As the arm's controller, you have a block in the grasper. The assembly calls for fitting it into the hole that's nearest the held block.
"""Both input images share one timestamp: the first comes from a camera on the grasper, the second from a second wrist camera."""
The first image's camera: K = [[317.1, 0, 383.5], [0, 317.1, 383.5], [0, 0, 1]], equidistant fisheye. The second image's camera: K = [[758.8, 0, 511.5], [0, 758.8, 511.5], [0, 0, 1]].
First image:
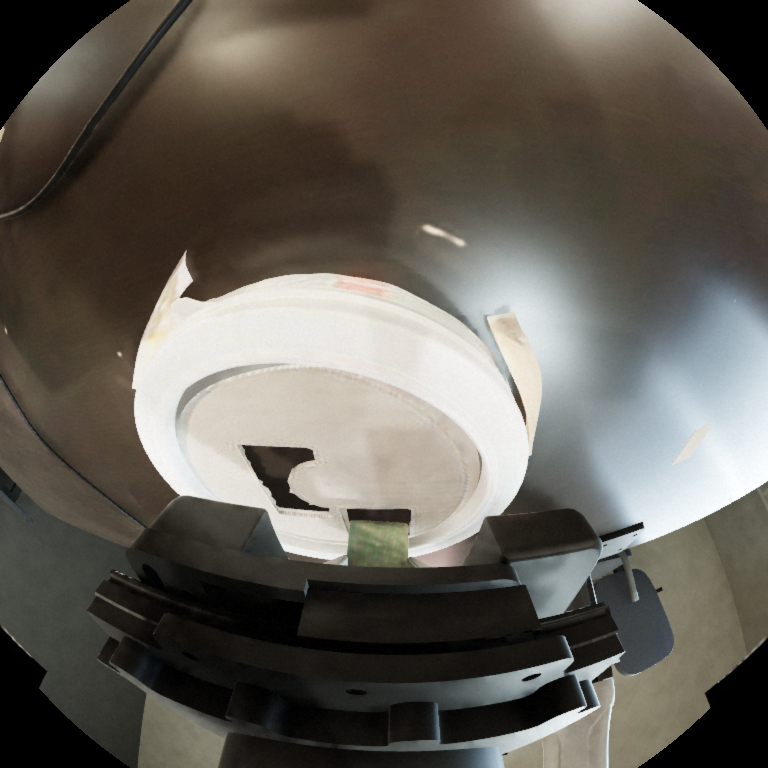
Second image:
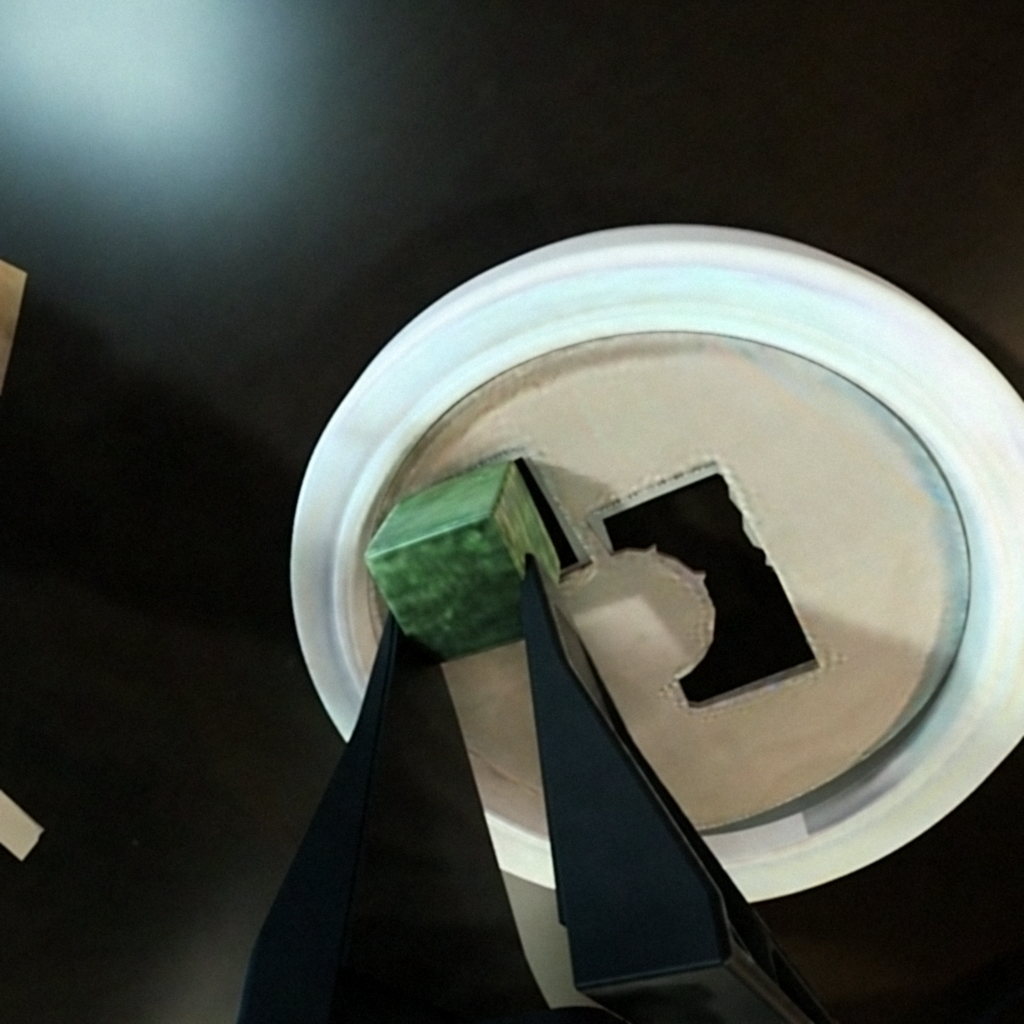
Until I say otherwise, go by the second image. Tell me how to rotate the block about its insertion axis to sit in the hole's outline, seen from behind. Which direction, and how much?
Counterclockwise, 7.1 degrees
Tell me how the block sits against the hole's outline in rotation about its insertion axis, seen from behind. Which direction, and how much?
Clockwise, 7.1 degrees
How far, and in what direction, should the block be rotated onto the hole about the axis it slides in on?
7.1 degrees counterclockwise
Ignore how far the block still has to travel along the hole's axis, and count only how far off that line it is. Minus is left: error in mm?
-2.9 mm
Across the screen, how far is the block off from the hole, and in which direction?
2.9 mm to the left
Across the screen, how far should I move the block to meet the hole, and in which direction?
2.9 mm to the right
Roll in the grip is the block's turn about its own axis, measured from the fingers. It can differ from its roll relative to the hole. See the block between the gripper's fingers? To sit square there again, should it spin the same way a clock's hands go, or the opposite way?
It should spin the opposite way to a clock's hands, by 2.4°.
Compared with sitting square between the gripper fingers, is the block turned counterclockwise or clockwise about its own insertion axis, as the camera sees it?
Clockwise
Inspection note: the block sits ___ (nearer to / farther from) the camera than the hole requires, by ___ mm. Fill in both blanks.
Nearer to, 2.3 mm
